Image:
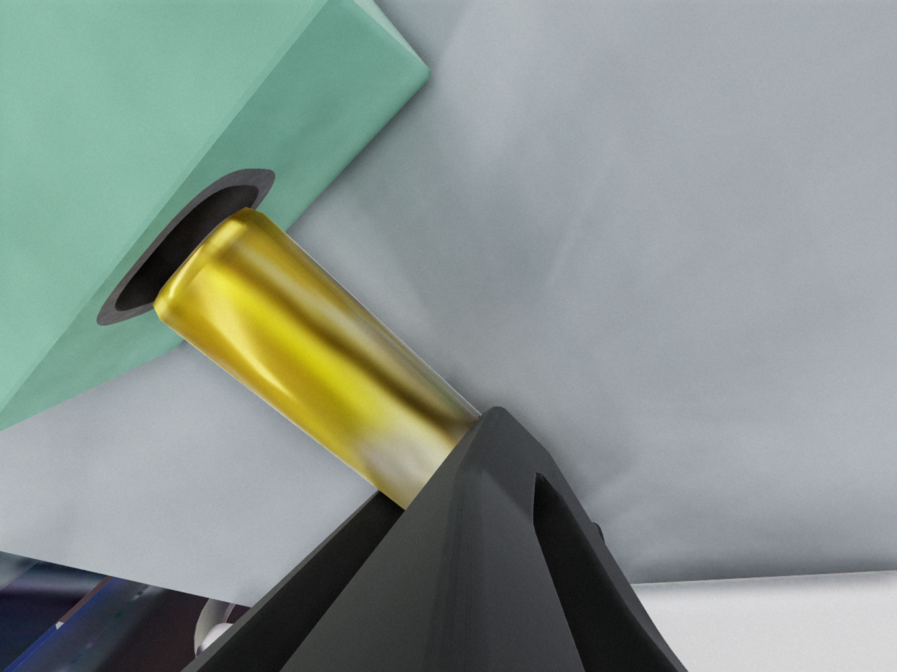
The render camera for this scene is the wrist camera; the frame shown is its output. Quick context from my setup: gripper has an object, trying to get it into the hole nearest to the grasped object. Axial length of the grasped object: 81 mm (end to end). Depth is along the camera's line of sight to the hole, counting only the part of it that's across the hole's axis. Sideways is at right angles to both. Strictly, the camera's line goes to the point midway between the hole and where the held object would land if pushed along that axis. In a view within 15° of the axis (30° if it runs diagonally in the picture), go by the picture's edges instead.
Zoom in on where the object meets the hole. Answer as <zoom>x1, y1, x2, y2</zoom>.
<zoom>20, 40, 580, 600</zoom>
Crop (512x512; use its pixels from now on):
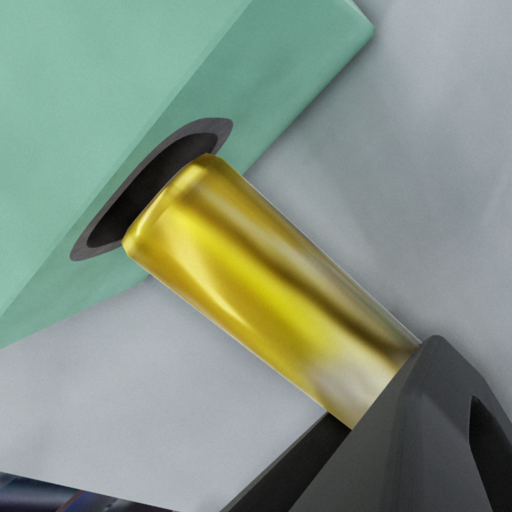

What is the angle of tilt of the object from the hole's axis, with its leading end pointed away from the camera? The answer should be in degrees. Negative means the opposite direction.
-10

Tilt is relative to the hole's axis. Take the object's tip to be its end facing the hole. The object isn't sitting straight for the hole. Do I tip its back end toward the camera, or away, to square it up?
Toward

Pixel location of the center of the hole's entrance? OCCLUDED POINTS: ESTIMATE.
(153, 191)

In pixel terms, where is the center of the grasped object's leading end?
(160, 195)

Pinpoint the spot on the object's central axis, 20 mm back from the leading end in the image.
(264, 283)

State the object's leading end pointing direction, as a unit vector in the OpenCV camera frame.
[-0.68, -0.66, -0.32]

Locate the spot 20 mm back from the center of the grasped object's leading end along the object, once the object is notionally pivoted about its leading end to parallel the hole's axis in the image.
(254, 295)
